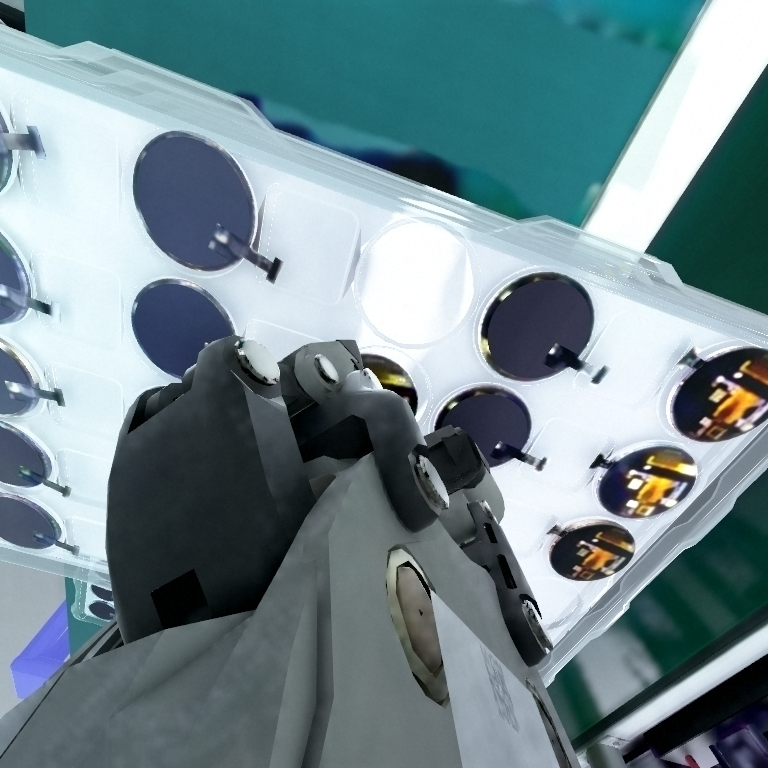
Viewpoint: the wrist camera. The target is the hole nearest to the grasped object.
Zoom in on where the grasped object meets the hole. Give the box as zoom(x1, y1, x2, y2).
zoom(200, 230, 460, 490)
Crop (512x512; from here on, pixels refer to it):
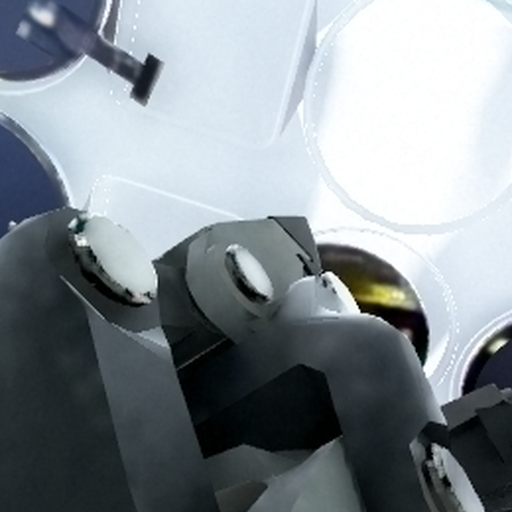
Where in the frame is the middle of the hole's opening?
(349, 331)
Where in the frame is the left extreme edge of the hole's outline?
(246, 310)
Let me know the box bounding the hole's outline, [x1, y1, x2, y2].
[246, 230, 453, 420]
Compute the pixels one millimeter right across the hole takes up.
4.3
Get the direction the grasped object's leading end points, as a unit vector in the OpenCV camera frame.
[-0.01, -0.37, 0.93]
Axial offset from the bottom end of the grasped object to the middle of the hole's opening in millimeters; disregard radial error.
5.7 mm
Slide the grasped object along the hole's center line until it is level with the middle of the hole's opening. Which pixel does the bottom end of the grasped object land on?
(329, 327)
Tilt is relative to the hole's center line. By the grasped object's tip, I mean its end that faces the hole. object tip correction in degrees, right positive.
3
